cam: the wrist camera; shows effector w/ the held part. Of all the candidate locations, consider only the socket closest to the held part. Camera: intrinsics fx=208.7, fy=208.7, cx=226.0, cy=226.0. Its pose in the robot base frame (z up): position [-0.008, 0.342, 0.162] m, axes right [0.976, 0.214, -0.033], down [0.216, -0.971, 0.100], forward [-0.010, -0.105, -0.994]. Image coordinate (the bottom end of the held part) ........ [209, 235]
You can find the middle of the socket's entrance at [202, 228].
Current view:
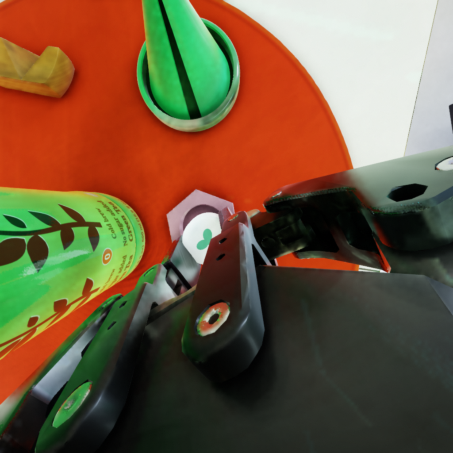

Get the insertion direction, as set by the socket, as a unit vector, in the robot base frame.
[0.00, 0.00, -1.00]

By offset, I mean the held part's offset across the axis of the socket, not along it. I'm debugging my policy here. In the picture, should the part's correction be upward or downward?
Upward

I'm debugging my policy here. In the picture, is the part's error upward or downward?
Downward

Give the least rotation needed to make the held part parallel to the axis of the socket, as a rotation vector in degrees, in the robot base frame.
[-4, -3, 0]

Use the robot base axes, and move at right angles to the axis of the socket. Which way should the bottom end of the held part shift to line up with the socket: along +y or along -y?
+y

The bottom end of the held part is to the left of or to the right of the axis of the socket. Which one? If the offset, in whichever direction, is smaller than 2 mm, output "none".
Right

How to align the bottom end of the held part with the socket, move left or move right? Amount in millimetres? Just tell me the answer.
5.0 mm left

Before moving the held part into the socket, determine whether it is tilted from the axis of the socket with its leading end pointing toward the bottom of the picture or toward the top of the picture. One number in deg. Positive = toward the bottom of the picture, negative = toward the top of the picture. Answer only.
-5

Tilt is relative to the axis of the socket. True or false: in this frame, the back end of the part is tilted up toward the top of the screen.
False

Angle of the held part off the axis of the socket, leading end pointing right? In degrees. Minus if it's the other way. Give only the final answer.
-2

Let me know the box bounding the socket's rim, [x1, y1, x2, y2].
[179, 204, 226, 251]

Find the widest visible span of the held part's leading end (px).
46

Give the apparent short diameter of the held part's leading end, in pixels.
44

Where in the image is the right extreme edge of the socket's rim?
[226, 228]

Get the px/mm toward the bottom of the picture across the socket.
1.5

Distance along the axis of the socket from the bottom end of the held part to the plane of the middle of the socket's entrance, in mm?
Can't tell exactly when looking along the axis: probably 0 to 13 mm. A side view would settle it.

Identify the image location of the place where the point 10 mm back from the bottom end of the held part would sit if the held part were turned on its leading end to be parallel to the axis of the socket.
[207, 237]

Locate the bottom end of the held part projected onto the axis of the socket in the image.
[202, 228]

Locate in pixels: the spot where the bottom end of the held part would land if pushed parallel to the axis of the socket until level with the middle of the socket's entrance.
[210, 234]
